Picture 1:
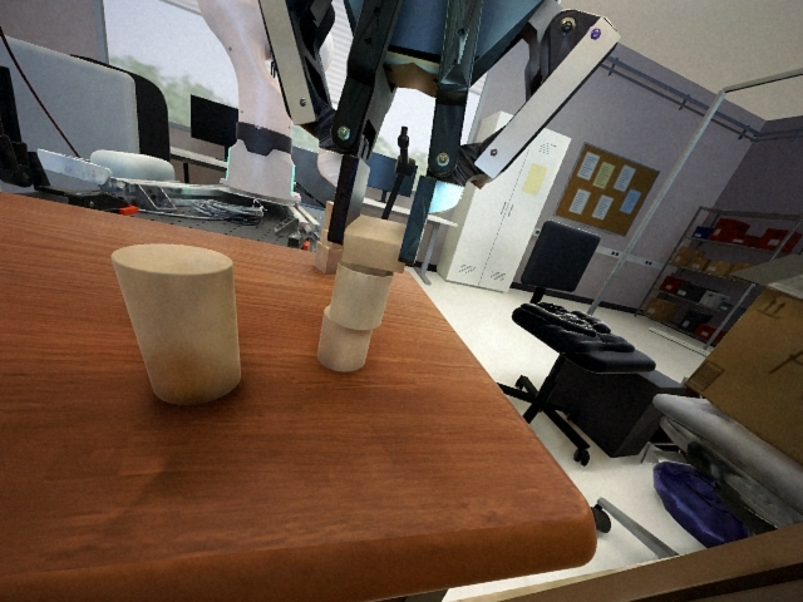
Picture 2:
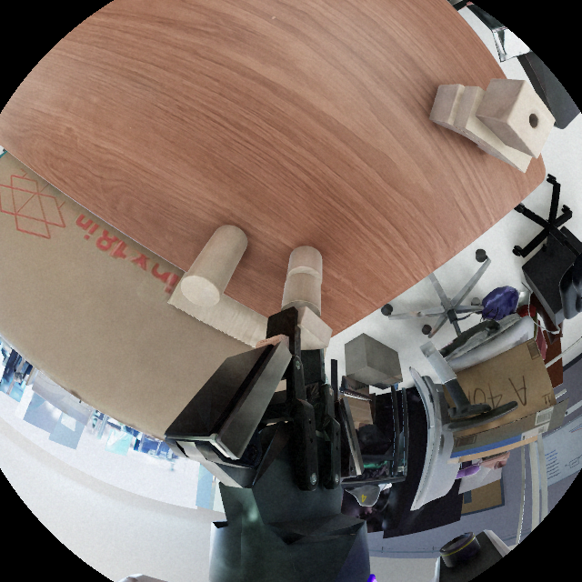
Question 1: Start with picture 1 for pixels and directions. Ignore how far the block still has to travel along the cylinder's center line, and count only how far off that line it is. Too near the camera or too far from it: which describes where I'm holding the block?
Too far from it.
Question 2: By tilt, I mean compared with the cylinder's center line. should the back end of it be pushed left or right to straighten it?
right
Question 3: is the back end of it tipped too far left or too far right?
left
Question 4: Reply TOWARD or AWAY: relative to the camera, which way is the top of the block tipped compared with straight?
TOWARD
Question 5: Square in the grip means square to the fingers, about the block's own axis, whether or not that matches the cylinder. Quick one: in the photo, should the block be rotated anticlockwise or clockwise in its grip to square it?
It should be rotated clockwise in its grip.
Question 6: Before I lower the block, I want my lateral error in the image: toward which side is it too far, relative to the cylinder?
The right.
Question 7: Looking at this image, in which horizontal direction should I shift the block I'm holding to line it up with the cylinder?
To the left.
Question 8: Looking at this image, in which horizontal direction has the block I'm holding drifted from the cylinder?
To the right.
